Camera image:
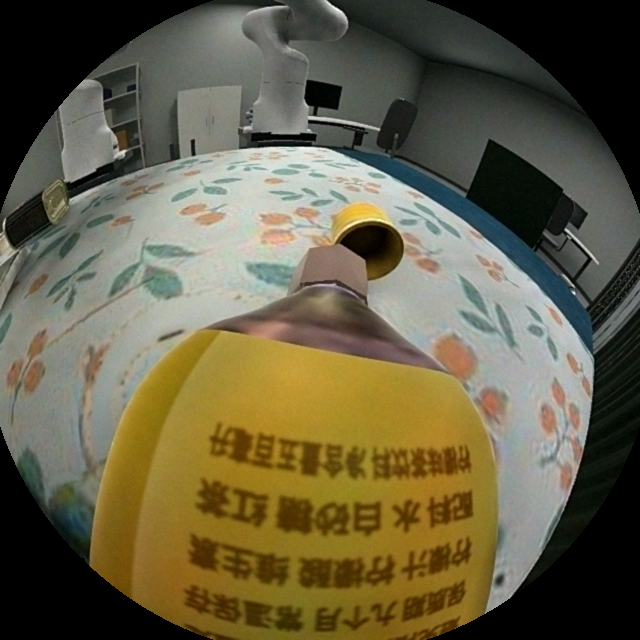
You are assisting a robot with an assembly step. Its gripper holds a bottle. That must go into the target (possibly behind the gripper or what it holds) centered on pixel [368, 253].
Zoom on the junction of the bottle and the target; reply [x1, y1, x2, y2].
[190, 150, 570, 530]
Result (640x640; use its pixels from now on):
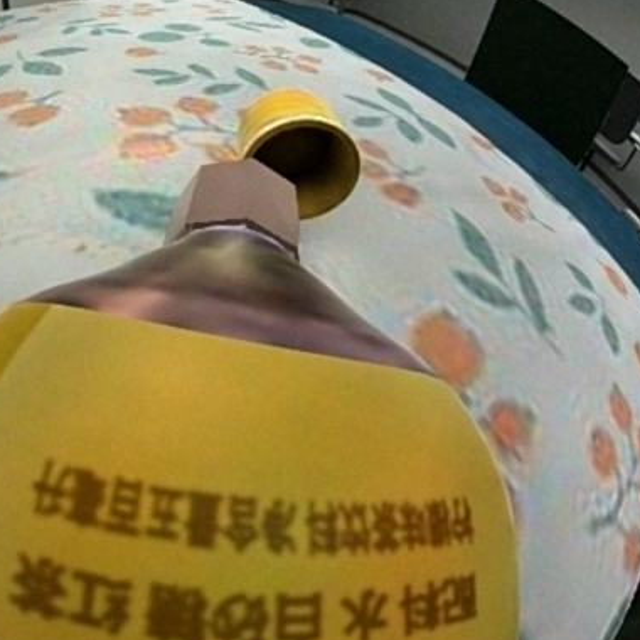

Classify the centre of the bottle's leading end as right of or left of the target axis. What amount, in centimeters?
1.60 cm left

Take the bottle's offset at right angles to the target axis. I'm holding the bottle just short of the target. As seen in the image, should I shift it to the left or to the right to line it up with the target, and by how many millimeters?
To the right, 16.0 mm

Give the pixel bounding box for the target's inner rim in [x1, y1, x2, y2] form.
[246, 126, 354, 215]

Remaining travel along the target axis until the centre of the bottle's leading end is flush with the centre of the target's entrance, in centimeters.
1.77 cm

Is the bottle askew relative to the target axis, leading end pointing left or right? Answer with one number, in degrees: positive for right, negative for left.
8

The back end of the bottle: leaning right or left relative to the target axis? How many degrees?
8° left

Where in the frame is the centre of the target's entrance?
(301, 174)

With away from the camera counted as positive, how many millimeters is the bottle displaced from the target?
-7.1 mm

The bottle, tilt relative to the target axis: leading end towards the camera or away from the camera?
Away

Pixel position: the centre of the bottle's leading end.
(239, 210)

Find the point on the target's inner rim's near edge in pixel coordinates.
(293, 127)

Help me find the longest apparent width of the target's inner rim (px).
108

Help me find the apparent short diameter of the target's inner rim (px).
87

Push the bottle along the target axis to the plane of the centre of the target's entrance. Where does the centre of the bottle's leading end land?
(234, 165)

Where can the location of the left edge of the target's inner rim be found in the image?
(247, 185)

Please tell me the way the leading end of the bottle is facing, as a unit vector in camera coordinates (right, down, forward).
[0.12, -0.75, 0.65]

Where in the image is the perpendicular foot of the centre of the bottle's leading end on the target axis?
(315, 219)

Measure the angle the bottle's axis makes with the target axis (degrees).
9
